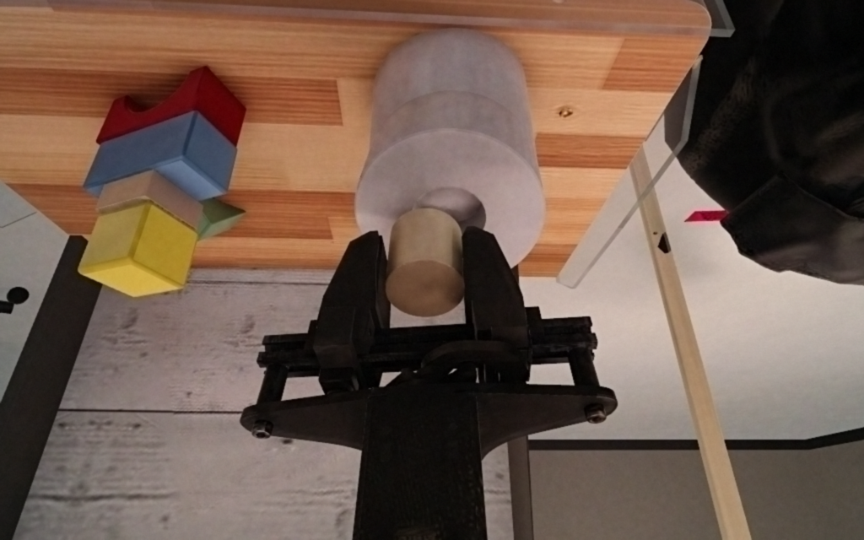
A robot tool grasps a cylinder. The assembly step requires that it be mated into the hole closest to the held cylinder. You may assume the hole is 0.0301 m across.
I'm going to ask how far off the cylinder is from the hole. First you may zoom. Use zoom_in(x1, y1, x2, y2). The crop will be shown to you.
zoom_in(320, 150, 510, 340)
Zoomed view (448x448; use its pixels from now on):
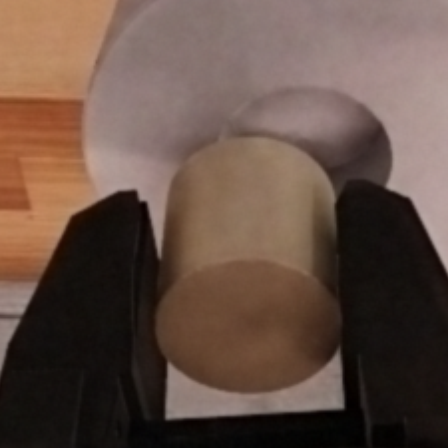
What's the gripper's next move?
Tilt the cylinder's back end 4 degrees to the left, pivoting on its leading end. Shift the cylinder 0.81 cm to the right and 0.15 cm nearer to the camera. Then push it straight in.
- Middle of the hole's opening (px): (304, 160)
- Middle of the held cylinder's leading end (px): (251, 205)
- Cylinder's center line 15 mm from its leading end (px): (250, 264)
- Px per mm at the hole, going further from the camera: 4.8
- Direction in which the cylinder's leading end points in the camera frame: [0.00, -0.67, 0.74]
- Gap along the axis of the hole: 1.16 cm
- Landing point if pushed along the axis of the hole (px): (256, 163)
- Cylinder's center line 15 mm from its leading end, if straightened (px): (243, 265)
